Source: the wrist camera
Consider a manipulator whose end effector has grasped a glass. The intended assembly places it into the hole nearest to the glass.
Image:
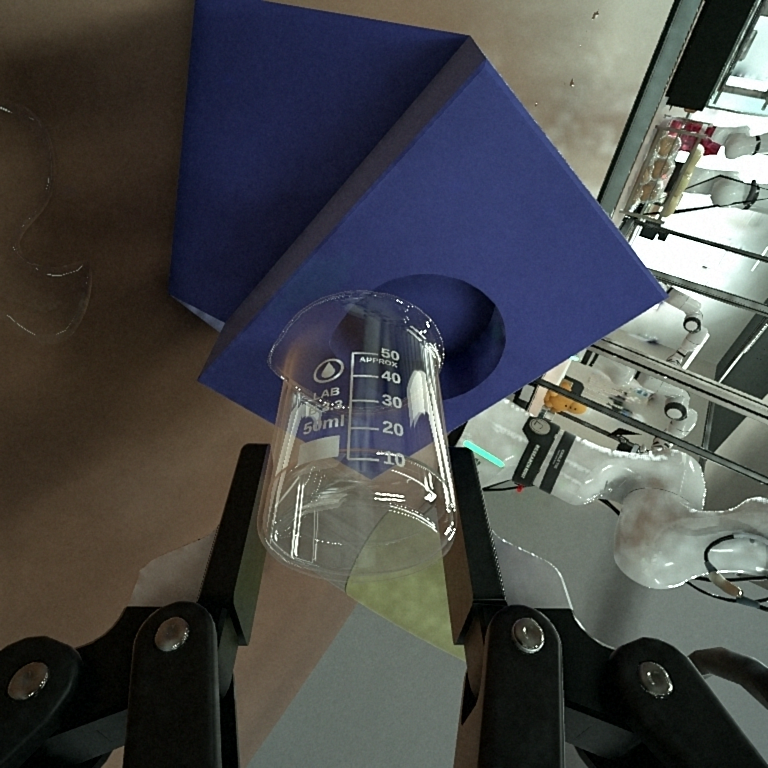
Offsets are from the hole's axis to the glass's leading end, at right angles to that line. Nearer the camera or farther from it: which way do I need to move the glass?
Nearer the camera.
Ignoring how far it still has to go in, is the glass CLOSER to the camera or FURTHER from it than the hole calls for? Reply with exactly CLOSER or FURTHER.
FURTHER
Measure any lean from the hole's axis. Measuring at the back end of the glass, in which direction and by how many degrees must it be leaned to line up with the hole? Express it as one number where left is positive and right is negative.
+3.3°
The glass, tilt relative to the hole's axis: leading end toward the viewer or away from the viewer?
toward
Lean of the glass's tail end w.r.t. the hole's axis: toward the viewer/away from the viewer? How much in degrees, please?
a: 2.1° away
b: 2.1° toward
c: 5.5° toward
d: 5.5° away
a
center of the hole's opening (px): (416, 344)
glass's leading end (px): (356, 355)
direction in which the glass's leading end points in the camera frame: [-0.02, -0.71, 0.70]
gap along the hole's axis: 3.9 mm
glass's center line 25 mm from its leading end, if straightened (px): (348, 416)
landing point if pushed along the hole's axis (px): (357, 347)
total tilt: 3.9°
